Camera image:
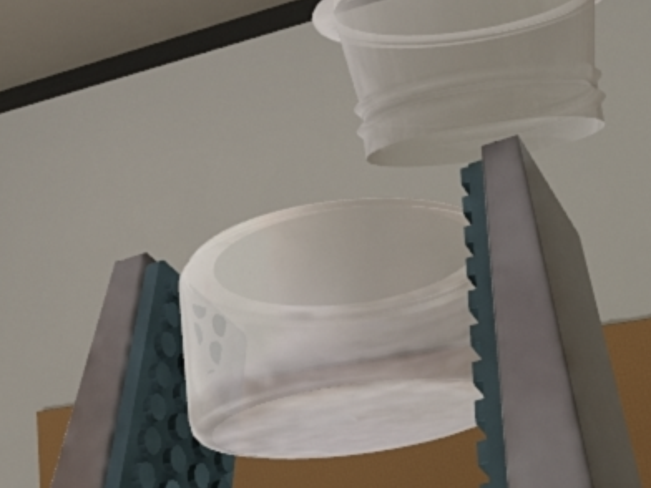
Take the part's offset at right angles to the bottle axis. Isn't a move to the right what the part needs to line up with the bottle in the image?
Yes
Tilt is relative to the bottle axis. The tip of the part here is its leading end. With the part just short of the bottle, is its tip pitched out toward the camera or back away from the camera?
Back away from the camera
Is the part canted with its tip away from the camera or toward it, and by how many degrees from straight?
Tip away from the camera, 17°
